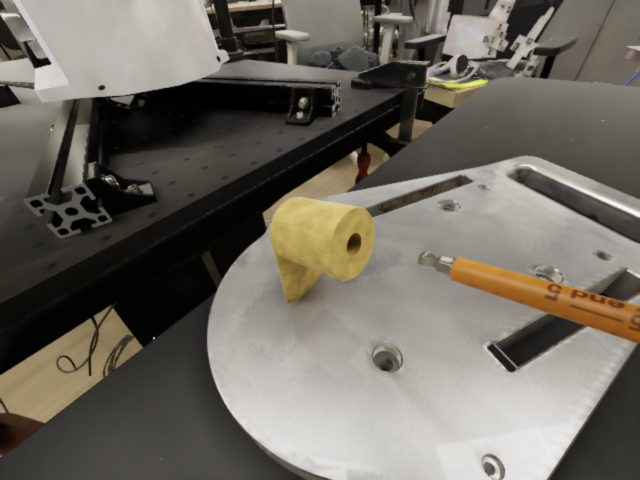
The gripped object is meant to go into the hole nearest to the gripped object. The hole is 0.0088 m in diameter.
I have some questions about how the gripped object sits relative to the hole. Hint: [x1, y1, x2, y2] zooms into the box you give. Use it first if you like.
[300, 150, 540, 390]
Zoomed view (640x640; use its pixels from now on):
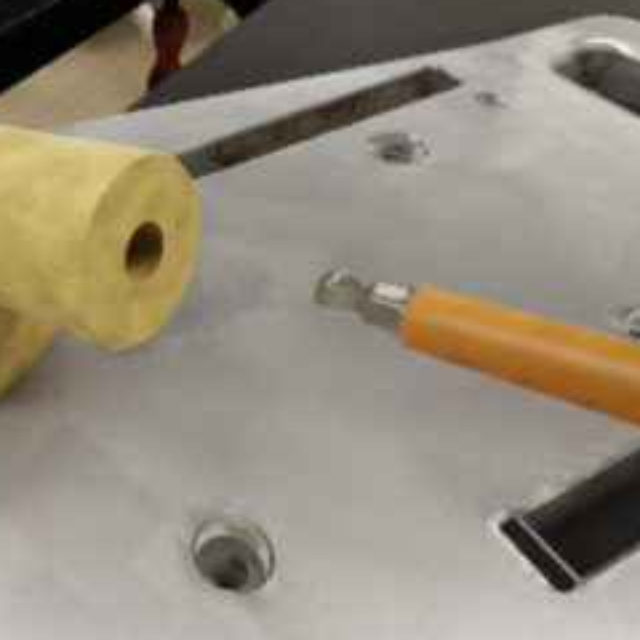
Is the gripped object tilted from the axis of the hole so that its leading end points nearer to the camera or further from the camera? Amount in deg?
further, 5°
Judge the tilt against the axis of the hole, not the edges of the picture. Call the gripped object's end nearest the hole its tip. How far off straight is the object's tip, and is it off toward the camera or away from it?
5°, away from the camera
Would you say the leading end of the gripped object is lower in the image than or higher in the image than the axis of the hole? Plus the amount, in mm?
higher, 1.5 mm
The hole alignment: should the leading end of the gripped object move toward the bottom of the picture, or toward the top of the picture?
down
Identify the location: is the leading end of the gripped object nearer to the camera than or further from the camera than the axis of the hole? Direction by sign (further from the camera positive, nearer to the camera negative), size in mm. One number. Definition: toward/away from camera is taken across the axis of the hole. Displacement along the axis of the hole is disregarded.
+9.0
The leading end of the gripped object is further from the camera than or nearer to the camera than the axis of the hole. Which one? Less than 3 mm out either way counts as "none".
further
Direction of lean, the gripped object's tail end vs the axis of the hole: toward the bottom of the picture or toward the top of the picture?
down
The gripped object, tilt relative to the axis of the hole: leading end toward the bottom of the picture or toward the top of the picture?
up
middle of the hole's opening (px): (144, 252)
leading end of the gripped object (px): (321, 288)
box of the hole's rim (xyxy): [124, 221, 163, 283]
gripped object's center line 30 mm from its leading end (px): (600, 373)
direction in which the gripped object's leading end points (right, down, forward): [-0.66, -0.23, 0.71]
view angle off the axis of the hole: 56°
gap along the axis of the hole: 21.5 mm
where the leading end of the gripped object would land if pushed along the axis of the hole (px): (181, 251)
